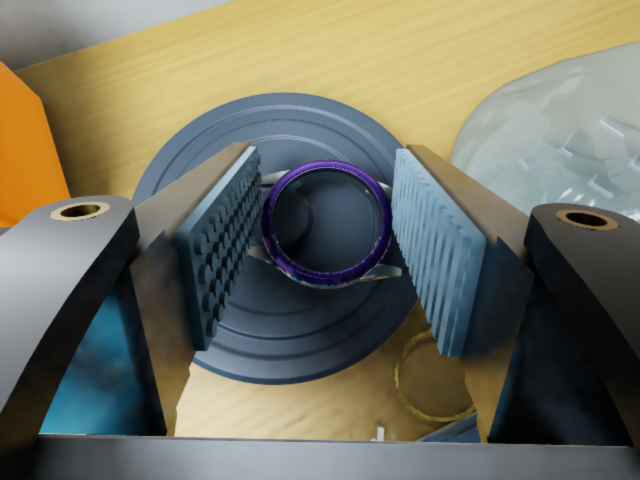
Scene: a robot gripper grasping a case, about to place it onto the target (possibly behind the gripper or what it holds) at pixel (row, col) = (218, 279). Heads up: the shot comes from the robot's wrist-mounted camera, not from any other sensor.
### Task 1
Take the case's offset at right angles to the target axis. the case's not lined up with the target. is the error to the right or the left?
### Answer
to the right

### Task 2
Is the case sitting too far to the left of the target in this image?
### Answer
No

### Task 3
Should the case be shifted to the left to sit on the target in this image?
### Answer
Yes

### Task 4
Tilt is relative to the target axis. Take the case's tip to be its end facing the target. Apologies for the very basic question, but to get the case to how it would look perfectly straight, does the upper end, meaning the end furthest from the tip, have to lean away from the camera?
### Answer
Yes

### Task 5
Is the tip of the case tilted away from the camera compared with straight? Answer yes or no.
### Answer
yes

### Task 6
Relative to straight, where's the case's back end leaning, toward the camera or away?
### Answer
It's leaning toward the camera.

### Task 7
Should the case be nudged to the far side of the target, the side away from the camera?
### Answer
Yes
